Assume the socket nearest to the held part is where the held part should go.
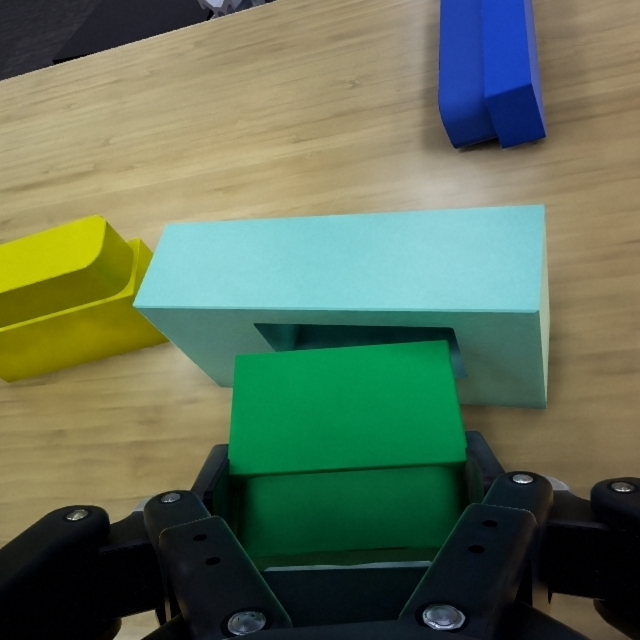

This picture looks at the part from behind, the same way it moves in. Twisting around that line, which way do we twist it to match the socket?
Counterclockwise.
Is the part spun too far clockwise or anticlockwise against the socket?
clockwise
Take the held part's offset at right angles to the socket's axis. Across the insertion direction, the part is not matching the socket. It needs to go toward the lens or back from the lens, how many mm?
Back from the lens, 2.6 mm.
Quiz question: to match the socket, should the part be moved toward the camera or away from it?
Away from it
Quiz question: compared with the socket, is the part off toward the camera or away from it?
Toward it
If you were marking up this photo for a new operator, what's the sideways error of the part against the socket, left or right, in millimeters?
Left, 3.8 mm
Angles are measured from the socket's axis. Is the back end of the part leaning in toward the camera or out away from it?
toward
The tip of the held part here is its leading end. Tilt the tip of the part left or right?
Right
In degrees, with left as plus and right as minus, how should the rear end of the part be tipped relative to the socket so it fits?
+13.0°
